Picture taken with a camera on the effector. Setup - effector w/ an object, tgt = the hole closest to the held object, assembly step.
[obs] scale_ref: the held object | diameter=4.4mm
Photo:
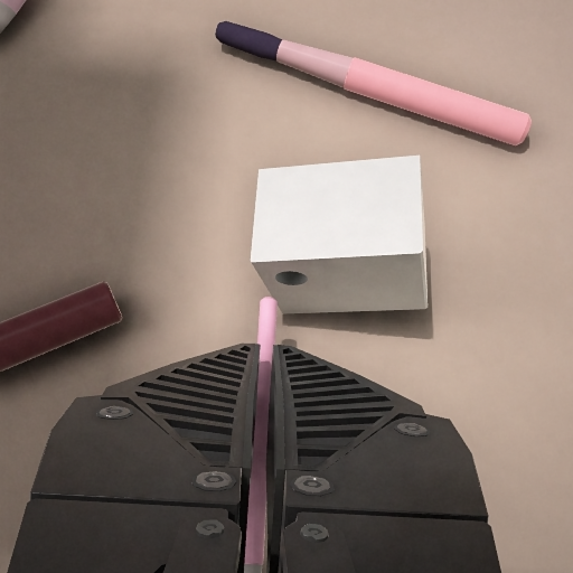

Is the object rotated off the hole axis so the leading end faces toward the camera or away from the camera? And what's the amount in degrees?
0°
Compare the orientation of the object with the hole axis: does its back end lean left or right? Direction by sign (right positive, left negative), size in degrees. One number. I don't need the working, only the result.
1
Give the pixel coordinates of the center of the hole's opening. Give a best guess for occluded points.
[291, 278]
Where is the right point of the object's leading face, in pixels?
[277, 299]
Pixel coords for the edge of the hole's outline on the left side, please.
[275, 277]
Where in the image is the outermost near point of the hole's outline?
[292, 271]
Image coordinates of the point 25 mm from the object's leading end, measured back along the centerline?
[263, 394]
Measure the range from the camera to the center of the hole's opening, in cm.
16.4 cm
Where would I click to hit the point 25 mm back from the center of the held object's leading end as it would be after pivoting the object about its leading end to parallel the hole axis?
[261, 394]
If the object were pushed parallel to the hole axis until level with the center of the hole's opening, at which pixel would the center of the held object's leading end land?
[270, 280]
